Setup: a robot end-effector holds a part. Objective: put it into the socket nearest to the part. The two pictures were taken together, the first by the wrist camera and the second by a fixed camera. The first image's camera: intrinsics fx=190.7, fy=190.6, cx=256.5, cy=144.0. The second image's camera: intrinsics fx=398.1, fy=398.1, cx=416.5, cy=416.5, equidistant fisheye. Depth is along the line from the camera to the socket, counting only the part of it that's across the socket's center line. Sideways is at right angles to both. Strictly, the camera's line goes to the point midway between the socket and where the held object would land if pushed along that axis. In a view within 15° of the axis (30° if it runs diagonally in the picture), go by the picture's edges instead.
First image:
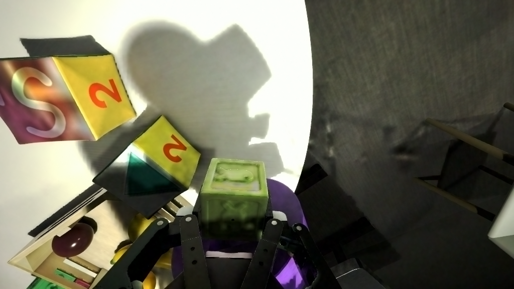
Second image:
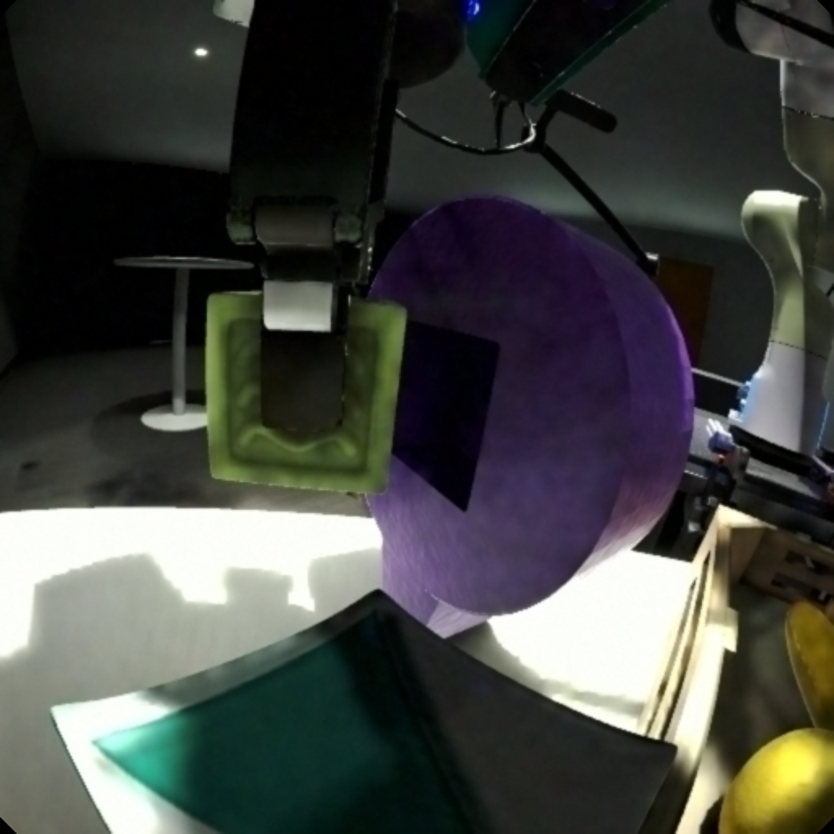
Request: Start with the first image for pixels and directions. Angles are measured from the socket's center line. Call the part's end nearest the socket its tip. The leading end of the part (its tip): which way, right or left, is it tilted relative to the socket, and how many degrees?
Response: Left, 23.2°

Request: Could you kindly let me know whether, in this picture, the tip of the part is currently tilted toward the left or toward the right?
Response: The tip is tilted toward the left.

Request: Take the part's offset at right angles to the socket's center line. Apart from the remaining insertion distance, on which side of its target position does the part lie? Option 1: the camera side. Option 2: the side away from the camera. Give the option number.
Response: 1

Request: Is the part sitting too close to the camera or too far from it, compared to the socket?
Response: Too close

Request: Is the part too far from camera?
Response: No
